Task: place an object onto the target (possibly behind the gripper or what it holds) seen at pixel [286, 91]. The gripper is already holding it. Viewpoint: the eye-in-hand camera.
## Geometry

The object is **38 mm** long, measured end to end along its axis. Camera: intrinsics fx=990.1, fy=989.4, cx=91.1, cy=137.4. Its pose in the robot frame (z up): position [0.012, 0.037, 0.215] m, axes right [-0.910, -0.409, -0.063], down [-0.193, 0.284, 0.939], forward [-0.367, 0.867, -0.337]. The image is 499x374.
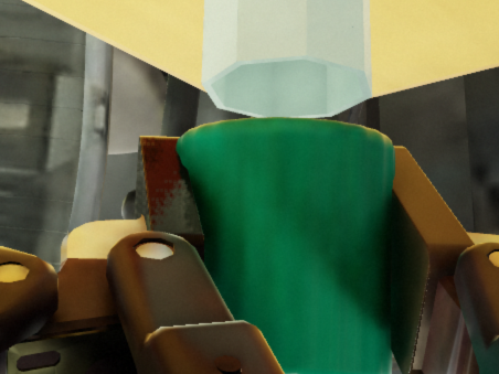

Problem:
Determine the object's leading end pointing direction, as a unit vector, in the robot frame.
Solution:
[0.06, -0.12, -0.99]
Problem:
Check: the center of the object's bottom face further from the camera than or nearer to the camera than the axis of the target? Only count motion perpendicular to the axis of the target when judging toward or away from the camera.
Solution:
Nearer
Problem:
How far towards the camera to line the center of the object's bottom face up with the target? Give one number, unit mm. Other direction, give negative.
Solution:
-5.6
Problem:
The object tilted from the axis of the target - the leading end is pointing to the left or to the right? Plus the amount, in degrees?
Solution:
1 degree right
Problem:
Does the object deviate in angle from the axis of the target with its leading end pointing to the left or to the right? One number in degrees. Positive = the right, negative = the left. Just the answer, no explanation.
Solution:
1
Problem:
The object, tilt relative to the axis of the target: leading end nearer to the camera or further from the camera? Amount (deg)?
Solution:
7 degrees nearer
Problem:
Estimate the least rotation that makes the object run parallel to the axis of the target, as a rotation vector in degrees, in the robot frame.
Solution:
[7, 3, 0]
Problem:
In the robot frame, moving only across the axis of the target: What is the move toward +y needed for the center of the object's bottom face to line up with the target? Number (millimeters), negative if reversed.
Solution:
4.3
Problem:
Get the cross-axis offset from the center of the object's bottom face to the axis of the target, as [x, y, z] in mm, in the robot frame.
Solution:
[-3.6, 4.3, 0.0]
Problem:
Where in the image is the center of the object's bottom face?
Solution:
x=283, y=139
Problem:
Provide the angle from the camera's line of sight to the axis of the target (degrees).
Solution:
67
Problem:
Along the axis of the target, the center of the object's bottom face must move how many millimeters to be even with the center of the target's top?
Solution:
10.8 mm
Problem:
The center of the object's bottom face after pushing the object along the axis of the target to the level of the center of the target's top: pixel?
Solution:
x=283, y=78
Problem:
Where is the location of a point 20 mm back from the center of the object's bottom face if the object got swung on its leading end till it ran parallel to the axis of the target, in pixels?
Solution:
x=283, y=260
